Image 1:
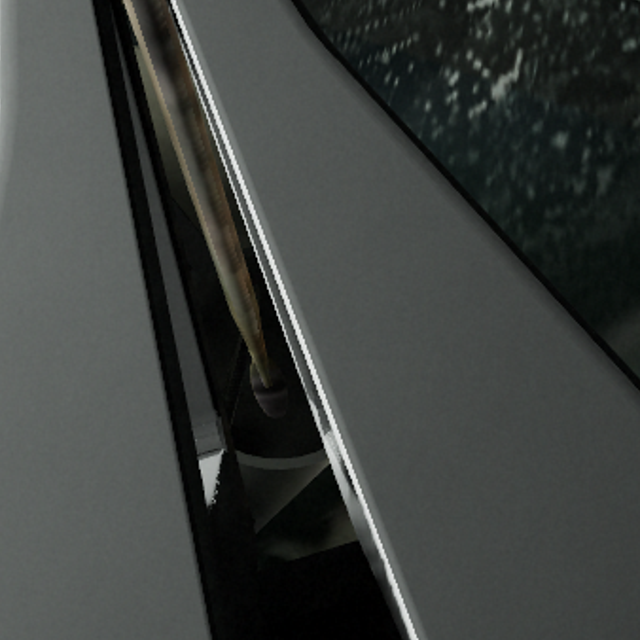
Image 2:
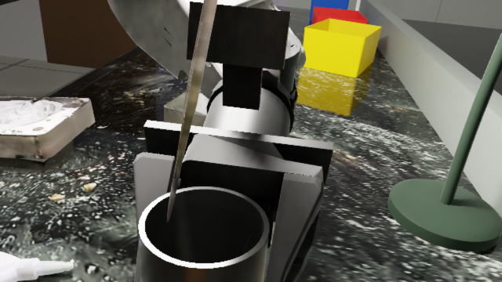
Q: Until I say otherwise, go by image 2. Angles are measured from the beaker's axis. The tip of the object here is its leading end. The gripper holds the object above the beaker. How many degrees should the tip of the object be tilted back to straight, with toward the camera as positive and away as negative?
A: -17°
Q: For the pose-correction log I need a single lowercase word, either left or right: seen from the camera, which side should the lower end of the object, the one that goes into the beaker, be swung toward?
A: right
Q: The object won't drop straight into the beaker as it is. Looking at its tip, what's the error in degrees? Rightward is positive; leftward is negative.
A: -10°
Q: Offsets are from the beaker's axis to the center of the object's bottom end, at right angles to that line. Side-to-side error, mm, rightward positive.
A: -13.3 mm
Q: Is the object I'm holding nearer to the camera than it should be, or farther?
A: It's nearer than it should be.
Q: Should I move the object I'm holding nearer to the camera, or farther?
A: I should move it farther.
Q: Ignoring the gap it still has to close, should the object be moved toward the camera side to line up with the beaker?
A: No
